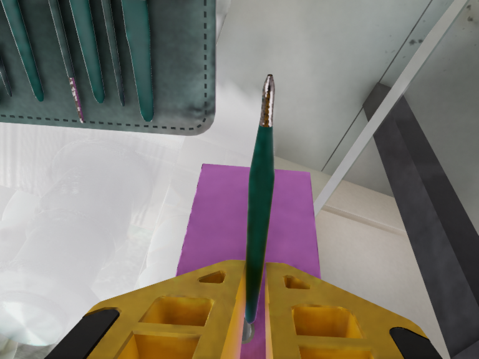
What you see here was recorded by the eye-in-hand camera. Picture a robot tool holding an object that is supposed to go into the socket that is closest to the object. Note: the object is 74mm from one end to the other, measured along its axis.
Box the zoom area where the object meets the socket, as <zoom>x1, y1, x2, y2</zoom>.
<zoom>200, 209, 350, 359</zoom>
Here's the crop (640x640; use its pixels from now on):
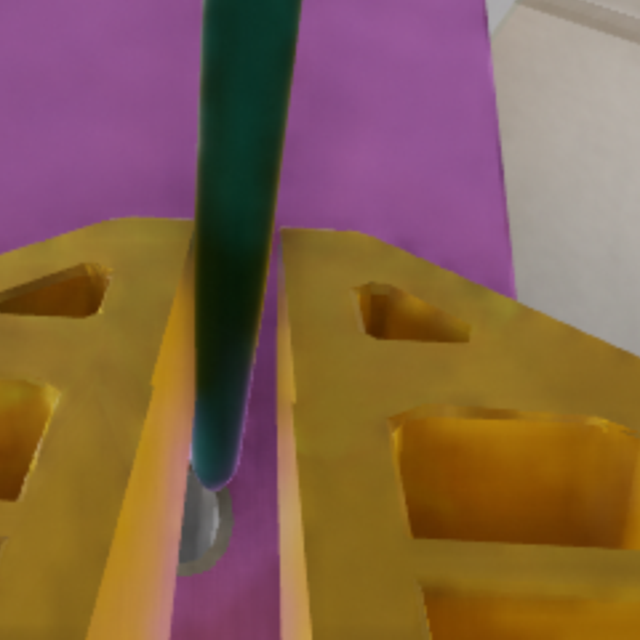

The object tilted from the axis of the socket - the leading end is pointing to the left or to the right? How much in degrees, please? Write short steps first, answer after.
Leading end at (213, 481)
30 mm back along its center line: (237, 189)
If it were straight, that would be at (246, 178)
The difference has a component of 8.0 px to the left
At about 18.66 px/mm, that's 8.0 / 18.66 = 0.4 mm
Its rear end leans asin(0.4 / 30) = 1° that way, so its leading end points to the right
So: 1 degree right

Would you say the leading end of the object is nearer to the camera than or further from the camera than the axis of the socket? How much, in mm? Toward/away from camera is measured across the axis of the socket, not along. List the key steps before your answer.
Leading end at (213, 481), socket at (154, 512)
Gap along the axis ≈ 8.1 mm
Pushed straight in, it lands at (205, 546)
Its miss has a component of 28.6 px nearer to the camera
Scale that way ≈ 13.51 px/mm
Offset = 28.6 / 13.51 = 2.1 mm
So: 2.1 mm nearer

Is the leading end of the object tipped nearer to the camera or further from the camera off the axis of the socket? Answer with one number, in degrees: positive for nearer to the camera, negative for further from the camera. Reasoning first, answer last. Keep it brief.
If it were straight, the object would be seen about 31° from end-on
It's seen about 30° from end-on
Its rear end leans 31 - 30 = 1° nearer to the camera, so its leading end points further from the camera
So: -1
